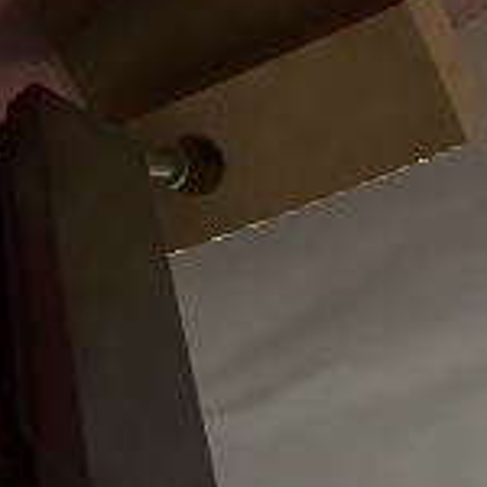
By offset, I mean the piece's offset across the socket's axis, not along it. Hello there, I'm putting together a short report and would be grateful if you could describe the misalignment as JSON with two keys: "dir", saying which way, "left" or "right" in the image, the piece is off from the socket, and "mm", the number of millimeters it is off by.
{"dir": "left", "mm": 3}
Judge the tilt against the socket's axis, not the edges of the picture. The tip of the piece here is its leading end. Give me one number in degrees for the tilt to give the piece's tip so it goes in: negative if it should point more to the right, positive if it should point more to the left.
+17°
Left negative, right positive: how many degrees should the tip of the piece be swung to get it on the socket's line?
-17°
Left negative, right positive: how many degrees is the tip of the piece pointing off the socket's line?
17°
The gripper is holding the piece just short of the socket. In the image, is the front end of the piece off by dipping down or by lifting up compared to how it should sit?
down
